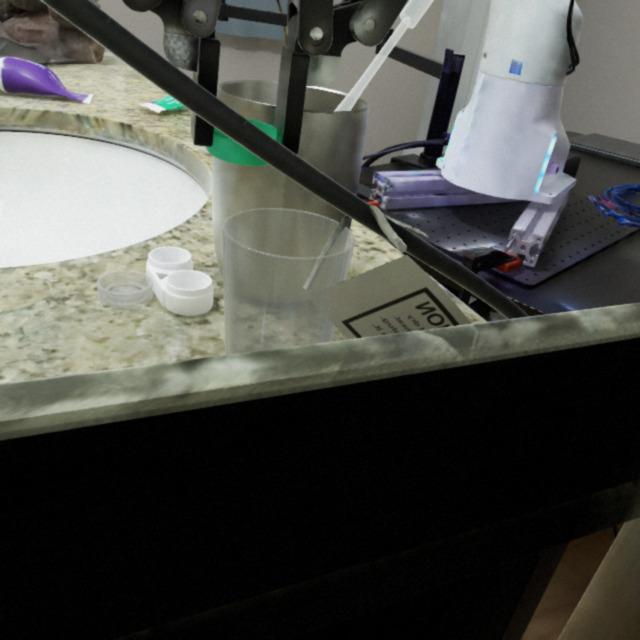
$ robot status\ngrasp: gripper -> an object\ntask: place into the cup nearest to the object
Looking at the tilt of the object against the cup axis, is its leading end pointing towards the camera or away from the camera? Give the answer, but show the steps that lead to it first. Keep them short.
Leading end at (243, 152)
10 mm back along its center line: (245, 127)
If it were straight, that would be at (244, 127)
The difference has a component of 0.5 px towards the camera
At about 0.57 px/mm, that's 0.5 / 0.57 = 0.9 mm
Its top leans asin(0.9 / 10) = 5° that way, so its leading end points away from the camera
=> Away
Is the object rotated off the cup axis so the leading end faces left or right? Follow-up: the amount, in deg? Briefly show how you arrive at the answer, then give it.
Leading end at (243, 152)
10 mm back along its center line: (245, 127)
If it were straight, that would be at (244, 127)
The difference has a component of 1.1 px right
At about 2.56 px/mm, that's 1.1 / 2.56 = 0.4 mm
Its top leans asin(0.4 / 10) = 2° that way, so its leading end points left
=> 2 degrees left
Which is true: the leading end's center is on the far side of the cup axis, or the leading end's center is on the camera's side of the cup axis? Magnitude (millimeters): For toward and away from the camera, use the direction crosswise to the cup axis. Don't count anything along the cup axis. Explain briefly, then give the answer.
Leading end at (243, 152), cup at (289, 230)
Gap along the axis ≈ 23.9 mm
Pushed straight in, it lands at (240, 209)
Its miss has a component of 17.0 px away from the camera
Scale that way ≈ 0.86 px/mm
Offset = 17.0 / 0.86 = 19.8 mm
=> 19.8 mm to the far side
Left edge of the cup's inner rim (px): (226, 224)
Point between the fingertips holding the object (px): (243, 145)
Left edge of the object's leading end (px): (205, 146)
